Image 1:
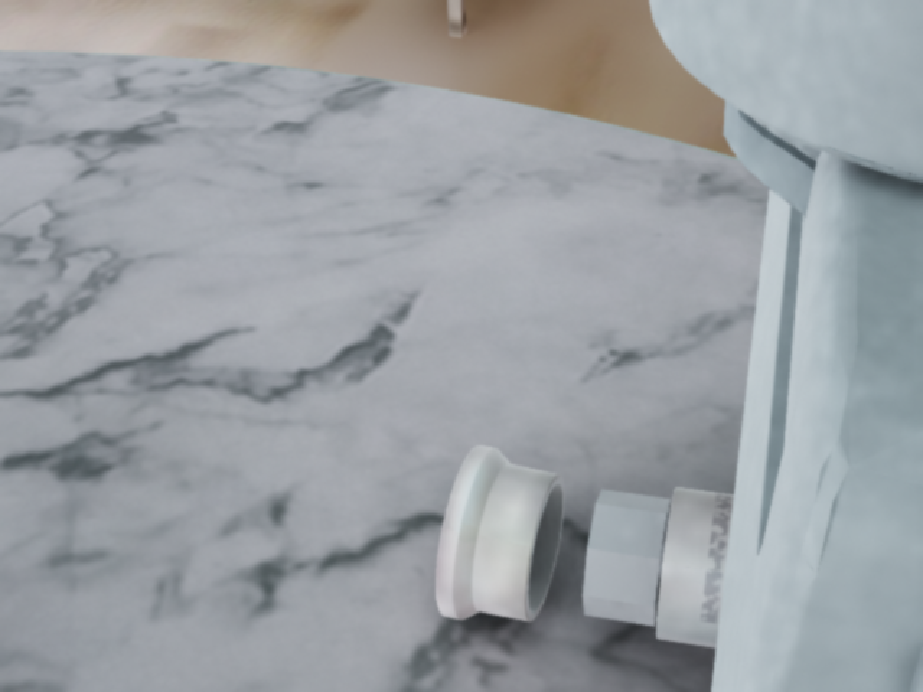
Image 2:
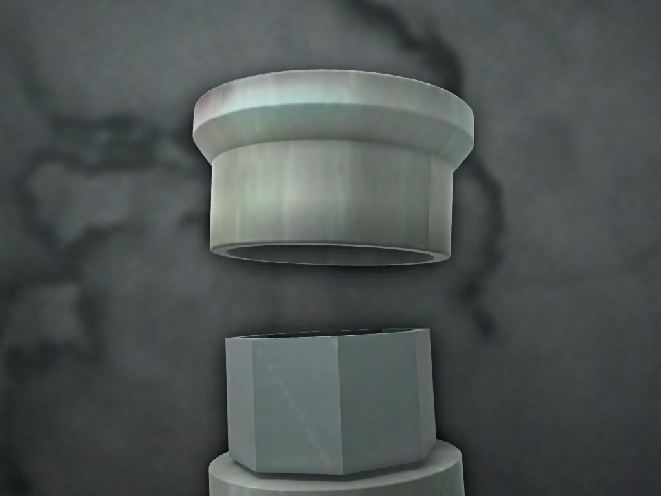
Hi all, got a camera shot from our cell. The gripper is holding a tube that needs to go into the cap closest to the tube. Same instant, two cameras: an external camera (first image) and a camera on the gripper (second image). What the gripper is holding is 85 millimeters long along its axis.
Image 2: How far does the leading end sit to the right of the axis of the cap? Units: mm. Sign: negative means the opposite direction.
0
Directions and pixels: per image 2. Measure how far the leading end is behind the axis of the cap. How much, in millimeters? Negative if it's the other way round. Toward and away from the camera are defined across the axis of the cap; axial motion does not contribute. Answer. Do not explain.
-2
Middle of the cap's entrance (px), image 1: (546,547)
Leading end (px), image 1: (592,551)
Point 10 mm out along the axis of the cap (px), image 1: (596,558)
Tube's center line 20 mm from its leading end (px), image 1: (698,567)
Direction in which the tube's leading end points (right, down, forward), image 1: [-0.97, -0.12, 0.20]
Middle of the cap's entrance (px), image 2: (330,256)
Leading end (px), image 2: (328,332)
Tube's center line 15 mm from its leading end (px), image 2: (335,464)
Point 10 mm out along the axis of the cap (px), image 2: (327,339)
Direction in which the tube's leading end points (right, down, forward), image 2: [-0.05, -0.99, 0.11]
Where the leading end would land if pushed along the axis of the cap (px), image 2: (330,255)
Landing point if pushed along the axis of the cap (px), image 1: (546,541)
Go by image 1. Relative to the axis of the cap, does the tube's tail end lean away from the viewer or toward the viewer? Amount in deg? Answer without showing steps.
Away, 3 degrees
